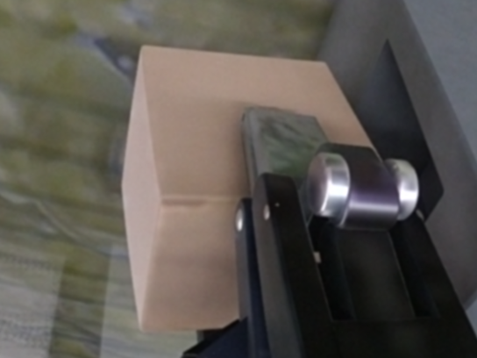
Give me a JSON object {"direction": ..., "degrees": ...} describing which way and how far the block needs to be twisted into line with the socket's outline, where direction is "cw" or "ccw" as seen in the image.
{"direction": "cw", "degrees": 4}
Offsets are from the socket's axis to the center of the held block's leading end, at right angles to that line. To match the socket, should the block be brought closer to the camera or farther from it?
Closer
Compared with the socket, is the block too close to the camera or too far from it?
Too far
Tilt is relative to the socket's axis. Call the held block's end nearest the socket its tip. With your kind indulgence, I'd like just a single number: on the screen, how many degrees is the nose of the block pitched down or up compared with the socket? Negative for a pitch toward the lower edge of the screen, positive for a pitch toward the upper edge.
+7°
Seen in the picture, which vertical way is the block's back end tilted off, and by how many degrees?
Down, 7°
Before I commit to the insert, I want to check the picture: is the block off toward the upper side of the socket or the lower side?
It's off toward the lower side in the picture.
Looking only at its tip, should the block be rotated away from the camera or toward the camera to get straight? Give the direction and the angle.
Toward the camera, 9°
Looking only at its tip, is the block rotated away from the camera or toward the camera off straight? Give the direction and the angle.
Away from the camera, 9°
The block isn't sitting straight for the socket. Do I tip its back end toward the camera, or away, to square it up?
Away
